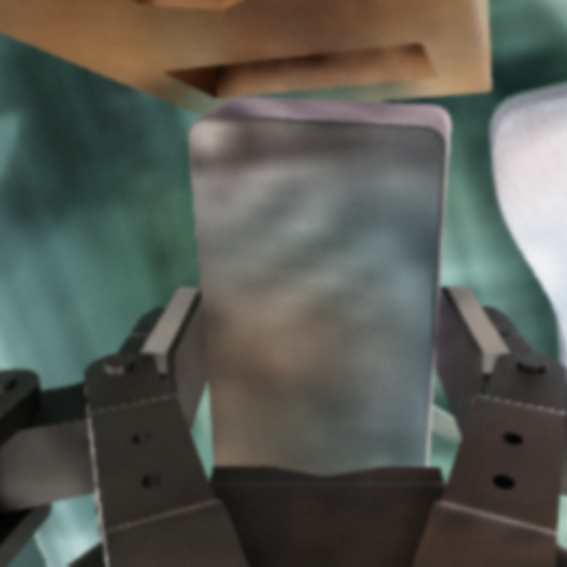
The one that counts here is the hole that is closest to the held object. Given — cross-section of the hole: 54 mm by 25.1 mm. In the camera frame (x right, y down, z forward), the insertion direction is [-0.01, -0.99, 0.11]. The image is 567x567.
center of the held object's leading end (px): [322, 111]
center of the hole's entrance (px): [303, 74]
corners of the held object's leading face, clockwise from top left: [188, 118], [229, 94], [447, 104], [441, 132]
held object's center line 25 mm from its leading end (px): [322, 221]
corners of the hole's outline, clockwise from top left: [160, 71], [422, 42], [438, 77], [215, 98]
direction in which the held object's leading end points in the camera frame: [-0.01, -0.94, -0.33]
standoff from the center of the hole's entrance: 8.4 mm
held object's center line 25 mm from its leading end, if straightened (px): [323, 231]
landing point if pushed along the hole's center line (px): [321, 71]
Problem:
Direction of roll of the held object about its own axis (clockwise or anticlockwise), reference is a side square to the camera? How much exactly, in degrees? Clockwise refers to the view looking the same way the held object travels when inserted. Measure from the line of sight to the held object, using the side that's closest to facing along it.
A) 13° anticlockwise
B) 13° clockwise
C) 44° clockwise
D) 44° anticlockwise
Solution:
A
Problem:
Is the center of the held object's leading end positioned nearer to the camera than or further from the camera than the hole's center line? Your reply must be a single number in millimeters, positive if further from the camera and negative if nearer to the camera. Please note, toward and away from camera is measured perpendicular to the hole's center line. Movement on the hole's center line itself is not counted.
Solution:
-2.0
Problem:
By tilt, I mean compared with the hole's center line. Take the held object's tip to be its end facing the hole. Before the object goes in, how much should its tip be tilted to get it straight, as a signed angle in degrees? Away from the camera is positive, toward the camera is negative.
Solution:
+26°
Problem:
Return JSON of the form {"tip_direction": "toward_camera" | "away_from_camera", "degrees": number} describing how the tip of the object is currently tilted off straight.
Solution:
{"tip_direction": "toward_camera", "degrees": 26}
